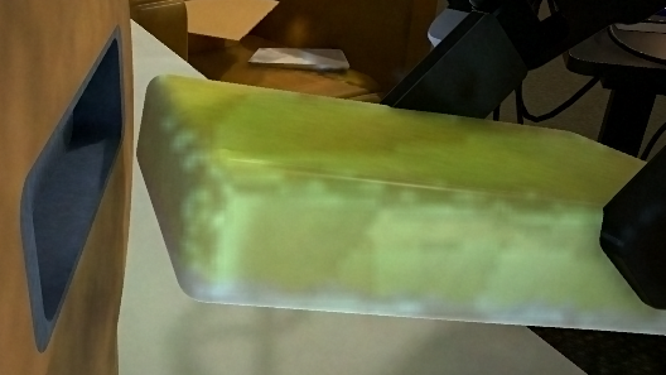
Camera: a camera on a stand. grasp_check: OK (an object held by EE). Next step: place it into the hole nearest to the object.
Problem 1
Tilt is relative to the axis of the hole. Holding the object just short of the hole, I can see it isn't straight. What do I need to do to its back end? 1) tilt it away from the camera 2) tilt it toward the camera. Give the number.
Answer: 2

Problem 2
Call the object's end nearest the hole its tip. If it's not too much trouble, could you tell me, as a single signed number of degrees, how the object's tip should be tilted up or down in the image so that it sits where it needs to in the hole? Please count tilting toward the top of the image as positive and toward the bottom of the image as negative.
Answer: -5°

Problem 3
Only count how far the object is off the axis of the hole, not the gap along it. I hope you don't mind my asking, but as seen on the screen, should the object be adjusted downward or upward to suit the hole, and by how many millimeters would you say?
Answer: Upward, 1 mm

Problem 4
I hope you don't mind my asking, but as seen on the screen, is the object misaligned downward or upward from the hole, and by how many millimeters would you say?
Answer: Downward, 1 mm

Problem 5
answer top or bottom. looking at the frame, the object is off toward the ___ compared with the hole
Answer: bottom

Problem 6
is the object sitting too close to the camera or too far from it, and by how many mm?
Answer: too far from the camera, 8 mm
